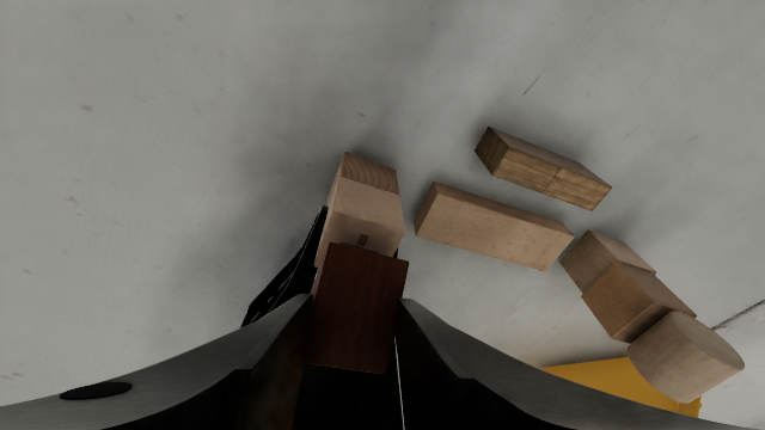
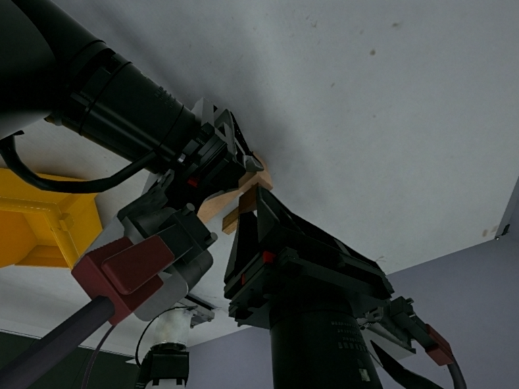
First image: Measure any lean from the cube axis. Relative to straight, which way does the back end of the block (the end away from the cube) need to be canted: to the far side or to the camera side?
Camera side
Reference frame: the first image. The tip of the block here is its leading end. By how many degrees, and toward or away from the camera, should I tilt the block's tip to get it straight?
3 degrees, away from the camera.
